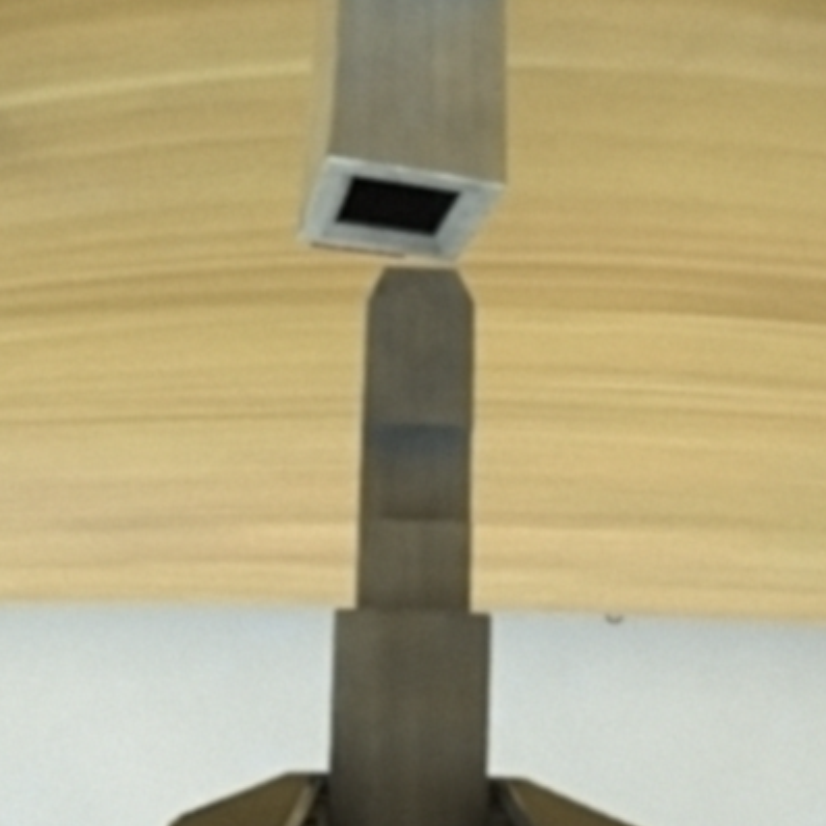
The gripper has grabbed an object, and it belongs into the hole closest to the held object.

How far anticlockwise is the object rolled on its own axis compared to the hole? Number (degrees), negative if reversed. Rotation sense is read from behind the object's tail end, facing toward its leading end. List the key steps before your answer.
Across its leading end, its midline runs from (377, 280) to (461, 283)
Matched to the hole, that would run from (378, 276) to (459, 287)
So it's rolled about 13° anticlockwise
So: 13
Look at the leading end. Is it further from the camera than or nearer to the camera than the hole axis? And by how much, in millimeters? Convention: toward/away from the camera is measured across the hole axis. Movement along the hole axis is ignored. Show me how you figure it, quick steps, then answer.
Leading end at (419, 281), hole at (396, 215)
Gap along the axis ≈ 5.0 mm
Pushed straight in, it lands at (421, 232)
Its miss has a component of 16.7 px further from the camera
Scale that way ≈ 5.43 px/mm
Offset = 16.7 / 5.43 = 3.1 mm
So: 3.1 mm further
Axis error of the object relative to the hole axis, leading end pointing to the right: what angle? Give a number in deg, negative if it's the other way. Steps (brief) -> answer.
Leading end at (419, 281)
30 mm back along its center line: (411, 617)
If it were straight, that would be at (406, 617)
The difference has a component of 4.7 px to the right
At about 12.37 px/mm, that's 4.7 / 12.37 = 0.4 mm
Its tail end leans asin(0.4 / 30) = 1° that way, so its leading end points to the left
So: -1
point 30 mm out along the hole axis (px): (381, 548)
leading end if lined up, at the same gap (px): (394, 264)
